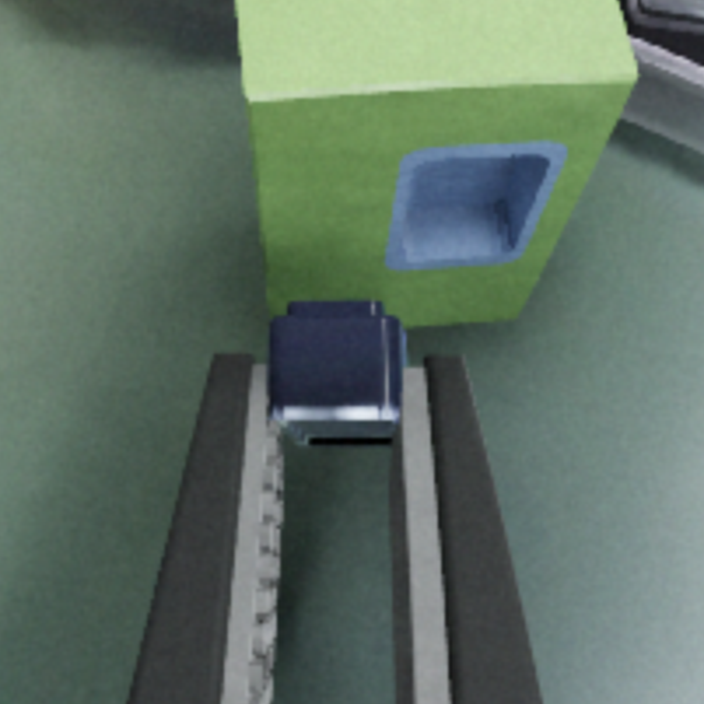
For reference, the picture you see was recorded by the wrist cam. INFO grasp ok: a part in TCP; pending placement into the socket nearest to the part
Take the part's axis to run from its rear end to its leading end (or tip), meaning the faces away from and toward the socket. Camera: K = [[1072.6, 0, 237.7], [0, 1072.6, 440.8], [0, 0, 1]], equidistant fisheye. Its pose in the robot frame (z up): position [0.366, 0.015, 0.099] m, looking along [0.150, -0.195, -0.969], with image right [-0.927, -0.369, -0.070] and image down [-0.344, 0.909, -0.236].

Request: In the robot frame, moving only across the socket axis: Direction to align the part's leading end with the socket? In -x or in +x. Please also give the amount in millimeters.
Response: 15 mm -x
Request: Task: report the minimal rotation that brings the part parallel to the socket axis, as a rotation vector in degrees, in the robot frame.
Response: [6, 3, 6]
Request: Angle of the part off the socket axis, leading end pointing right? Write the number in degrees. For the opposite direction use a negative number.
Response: 6.7
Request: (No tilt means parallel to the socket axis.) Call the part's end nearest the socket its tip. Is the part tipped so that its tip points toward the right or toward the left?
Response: Its tip points toward the right.
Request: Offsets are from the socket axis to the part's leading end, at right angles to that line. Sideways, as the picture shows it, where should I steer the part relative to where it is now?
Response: Further right
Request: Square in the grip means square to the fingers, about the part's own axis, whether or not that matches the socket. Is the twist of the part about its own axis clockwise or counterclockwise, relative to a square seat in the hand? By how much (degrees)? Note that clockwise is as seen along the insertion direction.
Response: 6.2° counterclockwise
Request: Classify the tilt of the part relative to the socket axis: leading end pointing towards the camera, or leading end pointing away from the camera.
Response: towards
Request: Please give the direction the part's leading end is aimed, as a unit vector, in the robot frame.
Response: [0.34, -0.93, 0.12]
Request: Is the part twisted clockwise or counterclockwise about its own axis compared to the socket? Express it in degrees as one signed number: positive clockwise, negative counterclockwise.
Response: -7.3
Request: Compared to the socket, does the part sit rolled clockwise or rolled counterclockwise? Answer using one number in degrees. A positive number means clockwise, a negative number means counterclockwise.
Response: -7.3
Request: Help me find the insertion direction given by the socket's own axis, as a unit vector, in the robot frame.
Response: [0.43, -0.90, 0.00]
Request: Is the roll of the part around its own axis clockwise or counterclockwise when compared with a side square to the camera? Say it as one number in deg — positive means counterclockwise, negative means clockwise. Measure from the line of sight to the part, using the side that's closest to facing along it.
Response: 5.4
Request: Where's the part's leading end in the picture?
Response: (344, 323)
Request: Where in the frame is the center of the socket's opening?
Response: (468, 212)
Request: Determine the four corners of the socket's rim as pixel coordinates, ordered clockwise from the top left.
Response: (414, 161), (554, 153), (511, 254), (396, 262)
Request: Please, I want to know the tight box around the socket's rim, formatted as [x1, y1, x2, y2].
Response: [396, 153, 554, 262]
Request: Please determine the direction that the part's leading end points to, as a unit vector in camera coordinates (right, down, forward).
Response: [0.02, -0.99, 0.11]
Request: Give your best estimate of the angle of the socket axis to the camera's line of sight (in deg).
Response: 65.3
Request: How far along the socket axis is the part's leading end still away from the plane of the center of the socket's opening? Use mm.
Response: 13 mm
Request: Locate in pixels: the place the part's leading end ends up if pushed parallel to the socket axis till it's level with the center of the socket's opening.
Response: (333, 223)
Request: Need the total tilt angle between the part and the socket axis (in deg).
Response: 9.2
